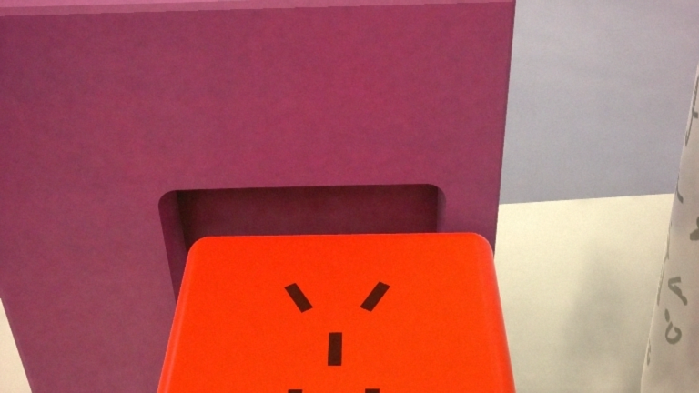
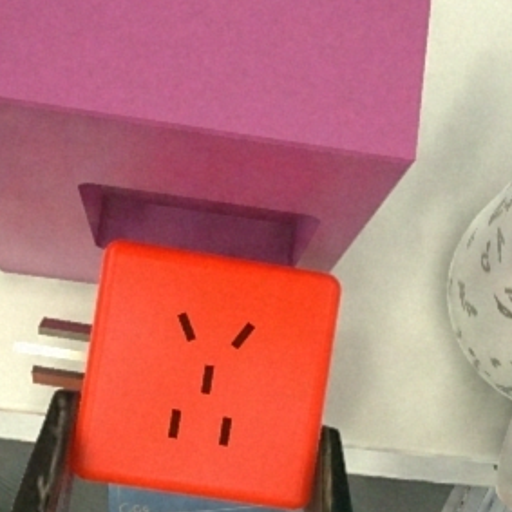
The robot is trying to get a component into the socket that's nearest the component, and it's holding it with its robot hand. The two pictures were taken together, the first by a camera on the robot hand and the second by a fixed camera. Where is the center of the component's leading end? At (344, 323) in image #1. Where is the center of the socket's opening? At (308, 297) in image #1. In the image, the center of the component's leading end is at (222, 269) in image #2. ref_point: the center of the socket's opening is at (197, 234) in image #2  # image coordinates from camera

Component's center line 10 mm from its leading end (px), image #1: (343, 359)
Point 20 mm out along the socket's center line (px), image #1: (305, 359)
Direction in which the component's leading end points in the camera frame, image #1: [0.01, -0.65, 0.76]
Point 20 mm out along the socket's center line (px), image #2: (187, 303)
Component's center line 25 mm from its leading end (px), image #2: (208, 356)
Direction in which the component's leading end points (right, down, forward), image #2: [0.15, -0.99, 0.02]
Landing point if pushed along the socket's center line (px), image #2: (226, 239)
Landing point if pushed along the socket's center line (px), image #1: (344, 298)
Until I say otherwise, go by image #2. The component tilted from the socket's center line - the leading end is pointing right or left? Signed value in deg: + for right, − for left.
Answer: 1.3
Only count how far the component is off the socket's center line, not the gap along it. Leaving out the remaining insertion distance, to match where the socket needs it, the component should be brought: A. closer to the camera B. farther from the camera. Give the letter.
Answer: A
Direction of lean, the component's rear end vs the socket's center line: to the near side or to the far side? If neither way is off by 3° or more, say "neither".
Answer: Far side
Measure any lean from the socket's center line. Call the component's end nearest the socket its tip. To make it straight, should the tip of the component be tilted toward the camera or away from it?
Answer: The tip should be tilted 7.3° away from the camera.
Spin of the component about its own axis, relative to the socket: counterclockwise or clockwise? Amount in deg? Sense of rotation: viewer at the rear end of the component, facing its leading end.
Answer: 0.3° counterclockwise
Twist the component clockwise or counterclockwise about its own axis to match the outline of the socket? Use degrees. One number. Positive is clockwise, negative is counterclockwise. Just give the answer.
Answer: 0.3
